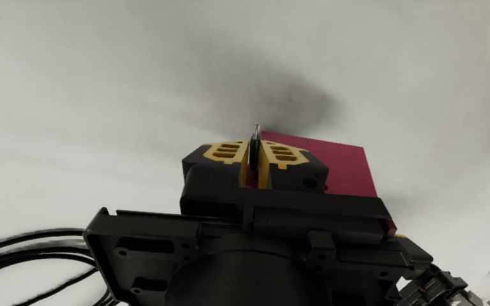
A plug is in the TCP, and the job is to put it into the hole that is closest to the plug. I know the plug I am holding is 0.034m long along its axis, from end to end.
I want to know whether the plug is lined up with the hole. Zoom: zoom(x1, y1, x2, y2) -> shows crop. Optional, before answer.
zoom(200, 100, 300, 200)
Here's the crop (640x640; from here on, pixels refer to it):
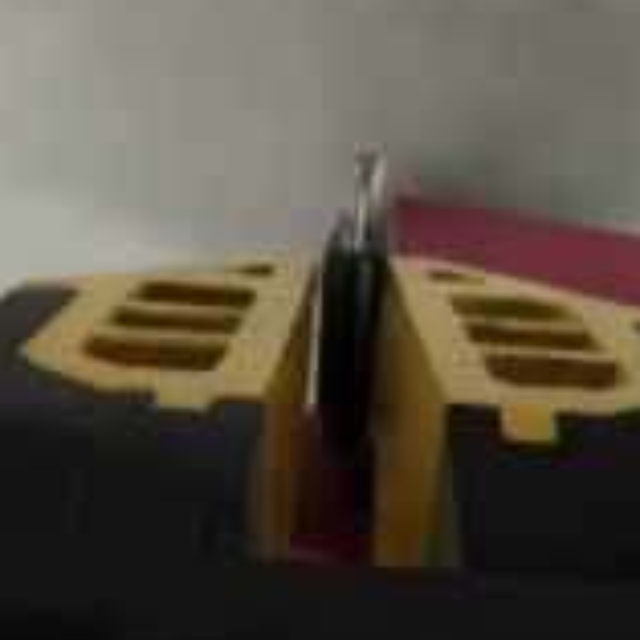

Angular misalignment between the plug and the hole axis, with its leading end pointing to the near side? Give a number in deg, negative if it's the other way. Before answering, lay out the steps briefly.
If it were straight, the plug would be seen about 53° from end-on
It's seen about 52° from end-on
Its back end leans 53 - 52 = 1° to the near side, so its leading end points to the far side
So: -1

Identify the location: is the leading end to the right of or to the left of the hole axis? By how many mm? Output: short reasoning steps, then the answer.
Leading end at (342, 441), hole at (370, 475)
Gap along the axis ≈ 1.6 mm
Pushed straight in, it lands at (341, 453)
Its miss has a component of 31.4 px left
Scale that way ≈ 9.04 px/mm
Offset = 31.4 / 9.04 = 3.5 mm
So: 3.5 mm left

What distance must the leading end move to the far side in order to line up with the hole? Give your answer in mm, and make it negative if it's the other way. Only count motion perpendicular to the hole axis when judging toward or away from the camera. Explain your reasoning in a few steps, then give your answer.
Leading end at (342, 441), hole at (370, 475)
Gap along the axis ≈ 1.6 mm
Pushed straight in, it lands at (341, 453)
Its miss has a component of 19.2 px to the far side
Scale that way ≈ 5.55 px/mm
Offset = 19.2 / 5.55 = 3.5 mm
So: -3.5
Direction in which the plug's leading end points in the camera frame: [-0.05, 0.82, 0.57]
